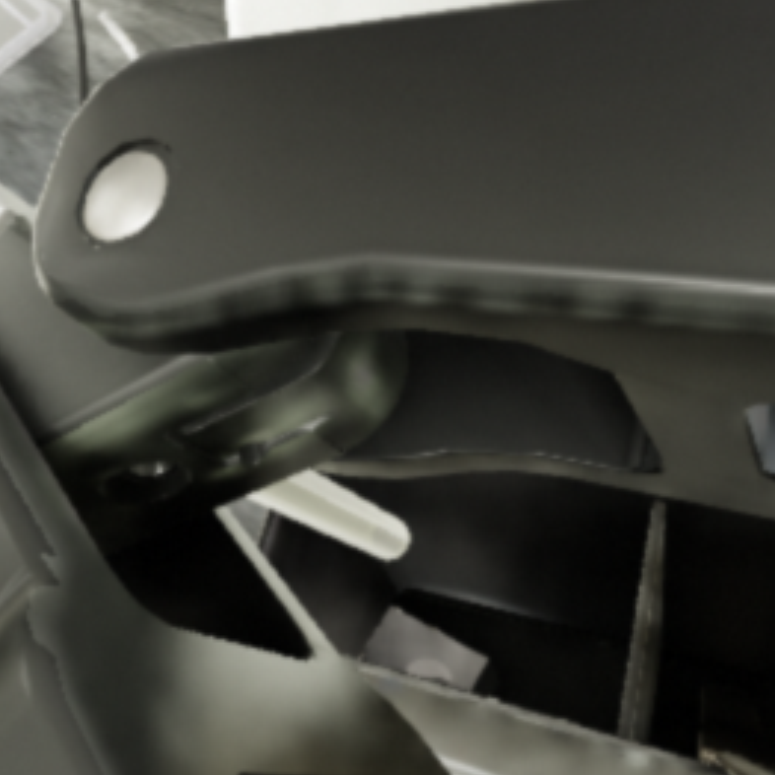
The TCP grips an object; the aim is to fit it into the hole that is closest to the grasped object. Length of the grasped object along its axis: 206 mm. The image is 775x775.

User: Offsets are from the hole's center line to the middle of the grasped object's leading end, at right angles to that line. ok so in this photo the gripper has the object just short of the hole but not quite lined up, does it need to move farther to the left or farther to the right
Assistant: farther to the left
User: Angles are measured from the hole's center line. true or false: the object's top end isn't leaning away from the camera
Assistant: true
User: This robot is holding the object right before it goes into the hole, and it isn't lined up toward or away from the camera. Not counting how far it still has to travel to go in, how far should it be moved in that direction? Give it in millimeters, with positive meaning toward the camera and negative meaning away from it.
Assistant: +3 mm
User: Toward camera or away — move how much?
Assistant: 3 mm toward the camera.
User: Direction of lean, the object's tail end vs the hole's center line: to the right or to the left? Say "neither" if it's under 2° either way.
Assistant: Left
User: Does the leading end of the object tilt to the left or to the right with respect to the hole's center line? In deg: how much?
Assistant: Right, 12.6°
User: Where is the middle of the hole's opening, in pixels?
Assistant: (426, 681)
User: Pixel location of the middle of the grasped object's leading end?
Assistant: (388, 538)
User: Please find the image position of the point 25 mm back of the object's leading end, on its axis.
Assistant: (350, 519)
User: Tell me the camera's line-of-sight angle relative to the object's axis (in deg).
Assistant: 20.0°
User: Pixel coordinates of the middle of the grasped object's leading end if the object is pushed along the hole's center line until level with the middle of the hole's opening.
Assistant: (449, 658)
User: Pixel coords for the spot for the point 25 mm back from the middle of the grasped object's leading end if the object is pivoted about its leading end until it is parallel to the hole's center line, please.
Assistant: (364, 493)
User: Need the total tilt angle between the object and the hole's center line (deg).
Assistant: 15.0°
